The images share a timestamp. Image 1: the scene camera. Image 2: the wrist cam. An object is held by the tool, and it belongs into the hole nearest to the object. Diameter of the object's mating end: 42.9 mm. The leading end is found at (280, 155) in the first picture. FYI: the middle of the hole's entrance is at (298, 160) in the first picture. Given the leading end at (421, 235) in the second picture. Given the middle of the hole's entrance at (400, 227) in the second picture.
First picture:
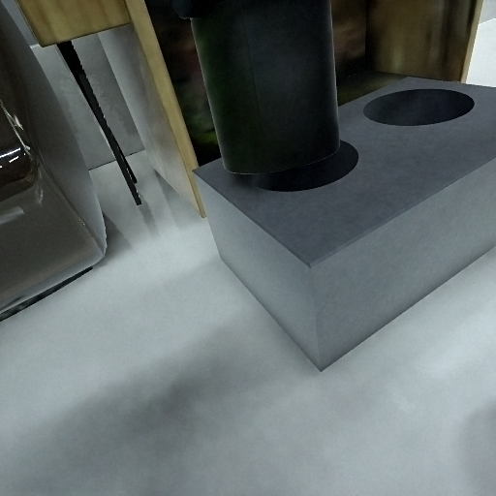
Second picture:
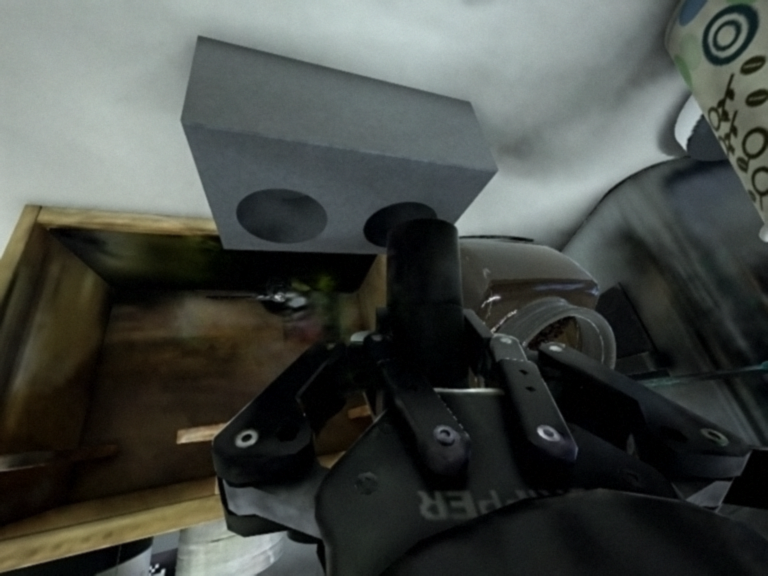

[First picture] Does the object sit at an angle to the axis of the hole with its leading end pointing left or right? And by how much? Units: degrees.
1° right
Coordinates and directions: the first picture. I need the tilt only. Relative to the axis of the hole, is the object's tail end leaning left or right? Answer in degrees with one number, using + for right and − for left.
-1
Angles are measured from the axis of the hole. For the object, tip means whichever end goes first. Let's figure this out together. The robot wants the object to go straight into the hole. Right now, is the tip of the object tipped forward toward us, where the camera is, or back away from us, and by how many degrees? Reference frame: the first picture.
Forward toward us, 12 degrees.
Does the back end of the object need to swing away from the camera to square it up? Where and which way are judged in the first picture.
No
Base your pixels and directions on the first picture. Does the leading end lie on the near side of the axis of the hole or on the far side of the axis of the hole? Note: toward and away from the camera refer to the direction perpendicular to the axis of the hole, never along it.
Near side
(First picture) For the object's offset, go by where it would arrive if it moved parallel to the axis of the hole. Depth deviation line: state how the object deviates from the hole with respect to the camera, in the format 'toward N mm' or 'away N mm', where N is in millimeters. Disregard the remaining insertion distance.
toward 10 mm
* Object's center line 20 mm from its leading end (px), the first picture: (271, 97)
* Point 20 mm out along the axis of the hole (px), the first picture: (293, 111)
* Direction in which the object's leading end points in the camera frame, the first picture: [0.20, 0.87, 0.45]
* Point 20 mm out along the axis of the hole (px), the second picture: (406, 255)
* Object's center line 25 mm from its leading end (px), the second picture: (423, 274)
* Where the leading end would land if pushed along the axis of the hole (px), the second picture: (419, 224)
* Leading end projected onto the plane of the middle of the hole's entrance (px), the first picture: (283, 175)
